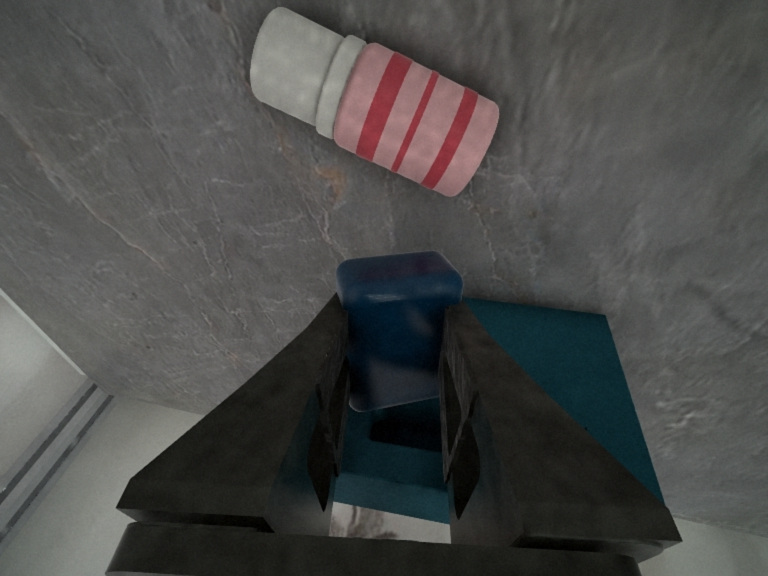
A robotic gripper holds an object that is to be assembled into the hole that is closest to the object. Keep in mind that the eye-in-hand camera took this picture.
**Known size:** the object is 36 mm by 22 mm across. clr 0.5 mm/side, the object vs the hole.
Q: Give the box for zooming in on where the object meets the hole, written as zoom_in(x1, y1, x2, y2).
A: zoom_in(310, 220, 610, 520)
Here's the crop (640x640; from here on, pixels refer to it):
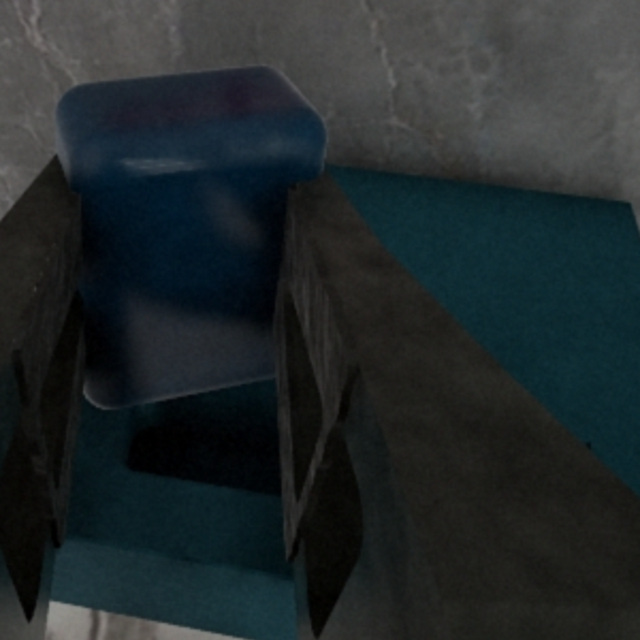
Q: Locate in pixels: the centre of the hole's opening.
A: [219, 422]
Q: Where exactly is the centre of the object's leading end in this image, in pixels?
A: [179, 356]
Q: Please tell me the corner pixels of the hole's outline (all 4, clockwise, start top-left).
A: [132, 351], [324, 381], [320, 503], [106, 466]
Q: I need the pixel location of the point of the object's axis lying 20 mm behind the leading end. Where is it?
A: [183, 264]
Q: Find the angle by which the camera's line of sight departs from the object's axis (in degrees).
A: 45
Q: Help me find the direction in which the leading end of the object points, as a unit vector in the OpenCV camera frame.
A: [-0.01, 0.86, 0.51]
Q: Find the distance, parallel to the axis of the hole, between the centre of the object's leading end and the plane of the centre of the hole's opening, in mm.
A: 17.3 mm
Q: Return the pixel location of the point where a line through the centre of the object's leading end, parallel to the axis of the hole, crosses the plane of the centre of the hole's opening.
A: [177, 406]
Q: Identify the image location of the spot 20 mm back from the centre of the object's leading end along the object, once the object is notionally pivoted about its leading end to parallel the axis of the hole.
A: [182, 287]
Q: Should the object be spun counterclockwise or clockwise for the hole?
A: Clockwise
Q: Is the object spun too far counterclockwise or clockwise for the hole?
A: Counterclockwise
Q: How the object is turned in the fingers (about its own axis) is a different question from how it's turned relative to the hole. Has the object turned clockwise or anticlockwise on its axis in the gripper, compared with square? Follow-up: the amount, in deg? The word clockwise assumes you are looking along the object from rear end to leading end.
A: 18° anticlockwise
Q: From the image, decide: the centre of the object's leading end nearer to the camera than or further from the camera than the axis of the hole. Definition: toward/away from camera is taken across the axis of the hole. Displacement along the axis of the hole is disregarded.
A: Further
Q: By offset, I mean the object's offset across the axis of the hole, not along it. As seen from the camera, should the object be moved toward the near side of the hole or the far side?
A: near
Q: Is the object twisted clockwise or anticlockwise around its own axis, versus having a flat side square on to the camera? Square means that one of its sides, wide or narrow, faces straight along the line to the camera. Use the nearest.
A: Anticlockwise
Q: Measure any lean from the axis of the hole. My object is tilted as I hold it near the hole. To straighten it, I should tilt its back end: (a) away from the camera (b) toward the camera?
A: b
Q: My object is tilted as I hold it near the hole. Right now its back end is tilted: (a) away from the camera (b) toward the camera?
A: a
